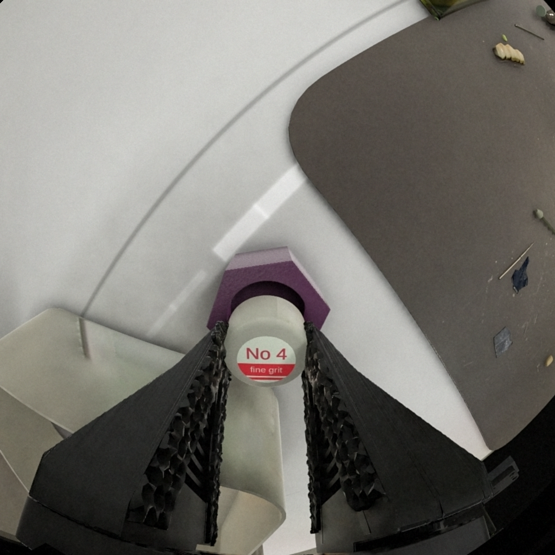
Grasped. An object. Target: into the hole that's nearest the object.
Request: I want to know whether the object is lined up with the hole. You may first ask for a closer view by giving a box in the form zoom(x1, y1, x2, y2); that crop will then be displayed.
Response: zoom(190, 250, 340, 400)
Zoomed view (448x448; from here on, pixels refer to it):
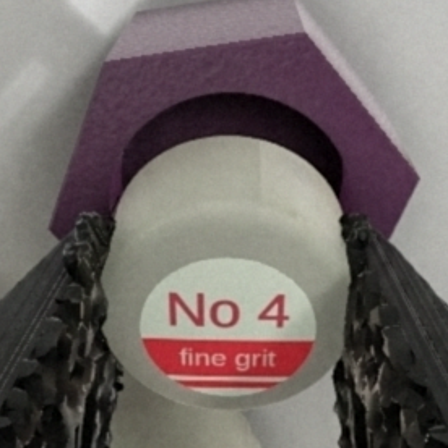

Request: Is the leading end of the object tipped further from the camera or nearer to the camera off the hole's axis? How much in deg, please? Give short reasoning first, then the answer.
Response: If it were straight, the object would be seen about 27° from end-on
It's seen about 31° from end-on
Its tail end leans 31 - 27 = 4° further from the camera, so its leading end points nearer to the camera
Answer: 4 degrees nearer

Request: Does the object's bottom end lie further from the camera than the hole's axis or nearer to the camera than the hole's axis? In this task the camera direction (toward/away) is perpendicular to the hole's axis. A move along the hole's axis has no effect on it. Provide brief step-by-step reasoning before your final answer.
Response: Leading end at [229, 240], hole at [230, 208]
Gap along the axis ≈ 2.6 mm
Pushed straight in, it lands at [229, 231]
Its miss has a component of 23.1 px further from the camera
Scale that way ≈ 6.7 px/mm
Offset = 23.1 / 6.7 = 3.4 mm
Answer: Further
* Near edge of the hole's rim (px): [234, 92]
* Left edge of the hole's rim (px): [109, 203]
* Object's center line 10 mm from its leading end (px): [227, 282]
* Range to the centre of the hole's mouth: 10.7 cm
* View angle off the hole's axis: 25 degrees
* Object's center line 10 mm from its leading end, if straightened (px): [228, 278]
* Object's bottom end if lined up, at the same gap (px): [230, 216]
